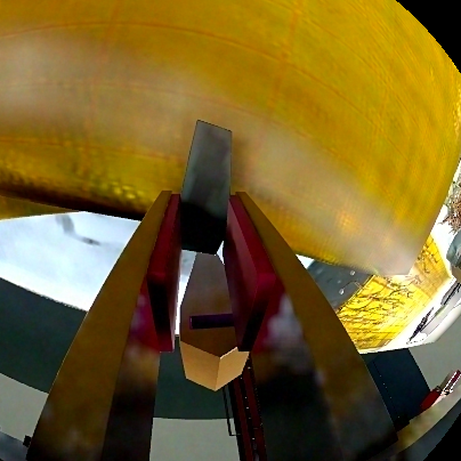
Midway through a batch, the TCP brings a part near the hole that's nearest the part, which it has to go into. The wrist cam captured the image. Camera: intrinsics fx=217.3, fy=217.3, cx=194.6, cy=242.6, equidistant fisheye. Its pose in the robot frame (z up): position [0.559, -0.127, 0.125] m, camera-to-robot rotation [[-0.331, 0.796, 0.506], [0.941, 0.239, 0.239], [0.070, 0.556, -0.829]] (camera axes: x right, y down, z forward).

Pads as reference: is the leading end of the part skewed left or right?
left
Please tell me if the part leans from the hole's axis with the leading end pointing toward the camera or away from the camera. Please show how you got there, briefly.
Leading end at (202, 253)
30 mm back along its center line: (208, 166)
If it were straight, that would be at (200, 167)
The difference has a component of 2.0 px away from the camera
At about 0.82 px/mm, that's 2.0 / 0.82 = 2.4 mm
Its tail end leans asin(2.4 / 30) = 5° that way, so its leading end points toward the camera
Answer: toward
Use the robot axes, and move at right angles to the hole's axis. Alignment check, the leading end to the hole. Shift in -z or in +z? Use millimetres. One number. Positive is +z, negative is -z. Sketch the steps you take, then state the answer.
Move right ≈ 5.4 mm, along [-0.36, 0.92, 0.13]
Move away from the camera ≈ -8.2 mm, along [-0.05, 0.12, -0.99]
z: 5.4 × 0.13 + -8.2 × -0.99 = 8.8 mm
Answer: 8.8
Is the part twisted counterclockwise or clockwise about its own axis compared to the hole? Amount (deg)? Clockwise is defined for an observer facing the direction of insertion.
clockwise, 1°
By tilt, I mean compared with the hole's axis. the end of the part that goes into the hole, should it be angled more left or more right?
right
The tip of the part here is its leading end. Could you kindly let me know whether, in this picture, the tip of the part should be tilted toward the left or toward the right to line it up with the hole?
The tip should be tilted toward the right.
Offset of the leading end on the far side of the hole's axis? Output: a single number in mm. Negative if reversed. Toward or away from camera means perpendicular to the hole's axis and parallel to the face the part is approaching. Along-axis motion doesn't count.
8.2
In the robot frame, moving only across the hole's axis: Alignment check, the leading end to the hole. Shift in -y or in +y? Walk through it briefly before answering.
Move right ≈ 5.4 mm, along [-0.36, 0.92, 0.13]
Move away from the camera ≈ -8.2 mm, along [-0.05, 0.12, -0.99]
y: 5.4 × 0.92 + -8.2 × 0.12 = 4.0 mm
Answer: +y
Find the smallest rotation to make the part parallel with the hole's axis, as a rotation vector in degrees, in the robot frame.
[-1, 4, 5]
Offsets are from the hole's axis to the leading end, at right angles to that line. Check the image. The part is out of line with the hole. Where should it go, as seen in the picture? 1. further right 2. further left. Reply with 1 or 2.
1
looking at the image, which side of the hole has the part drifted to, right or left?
left
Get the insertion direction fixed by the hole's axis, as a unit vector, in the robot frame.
[0.93, 0.36, 0.00]
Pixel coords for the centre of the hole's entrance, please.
(215, 321)
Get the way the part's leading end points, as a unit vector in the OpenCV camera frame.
[-0.04, 0.87, 0.50]
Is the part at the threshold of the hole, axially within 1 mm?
no
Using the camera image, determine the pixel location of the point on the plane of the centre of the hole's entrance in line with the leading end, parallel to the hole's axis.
(203, 305)
